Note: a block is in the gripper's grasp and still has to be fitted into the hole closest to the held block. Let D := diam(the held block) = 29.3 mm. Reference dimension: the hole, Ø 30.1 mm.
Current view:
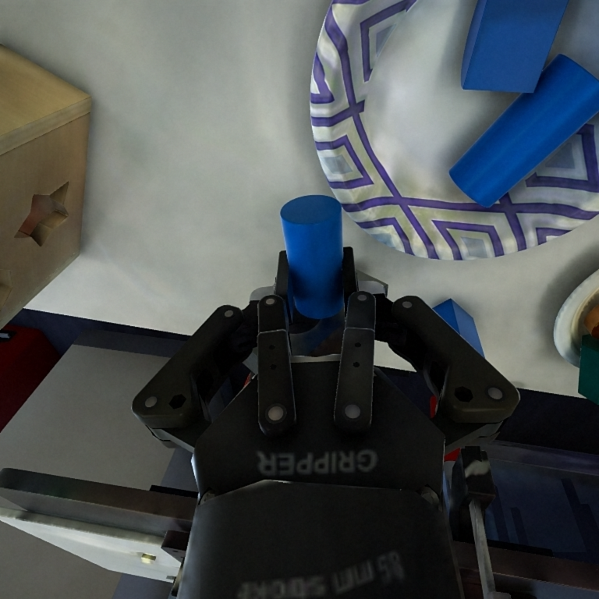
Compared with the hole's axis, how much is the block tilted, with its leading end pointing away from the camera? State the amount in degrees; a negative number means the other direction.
-1.1
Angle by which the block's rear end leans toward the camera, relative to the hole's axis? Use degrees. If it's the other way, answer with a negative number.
-1.1
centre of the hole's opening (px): (296, 315)
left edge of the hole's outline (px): (271, 317)
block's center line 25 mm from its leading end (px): (316, 267)
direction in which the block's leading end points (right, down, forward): [0.11, 0.74, 0.67]
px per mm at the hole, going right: 1.6
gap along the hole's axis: 0.0096 m
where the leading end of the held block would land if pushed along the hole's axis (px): (320, 312)
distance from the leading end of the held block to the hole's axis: 0.0149 m
